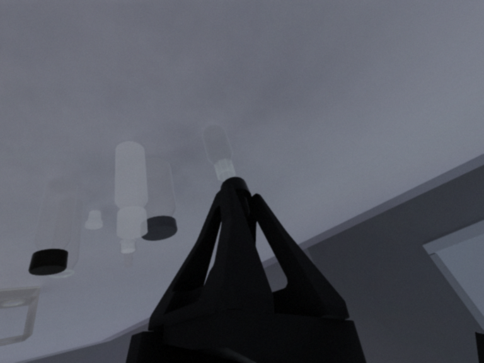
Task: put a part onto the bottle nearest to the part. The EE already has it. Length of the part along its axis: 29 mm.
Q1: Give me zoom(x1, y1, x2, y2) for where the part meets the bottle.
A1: zoom(180, 140, 280, 240)
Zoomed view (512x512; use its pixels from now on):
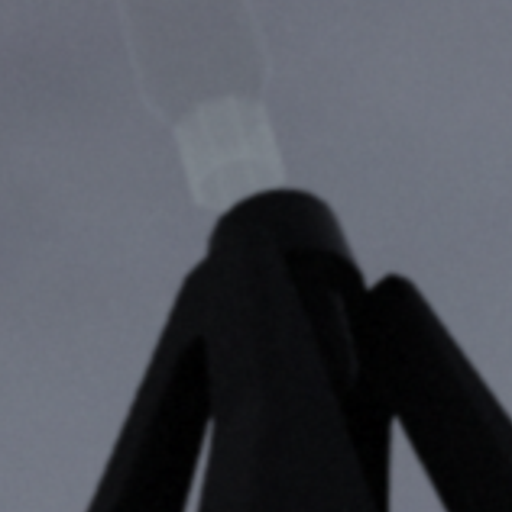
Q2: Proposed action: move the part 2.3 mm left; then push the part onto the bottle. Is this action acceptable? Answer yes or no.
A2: No. Tilt the part's tail end 21° away from the camera, pivoting on its leading end. Then make that move, and slide it straight on.
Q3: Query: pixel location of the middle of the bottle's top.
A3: (237, 183)
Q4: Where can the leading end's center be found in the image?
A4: (274, 244)
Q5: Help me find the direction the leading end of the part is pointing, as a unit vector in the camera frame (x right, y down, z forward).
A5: [-0.23, -0.57, 0.79]
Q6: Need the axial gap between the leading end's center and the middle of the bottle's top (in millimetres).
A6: 11.4 mm
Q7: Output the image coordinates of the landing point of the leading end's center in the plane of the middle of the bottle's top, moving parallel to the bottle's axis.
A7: (253, 177)
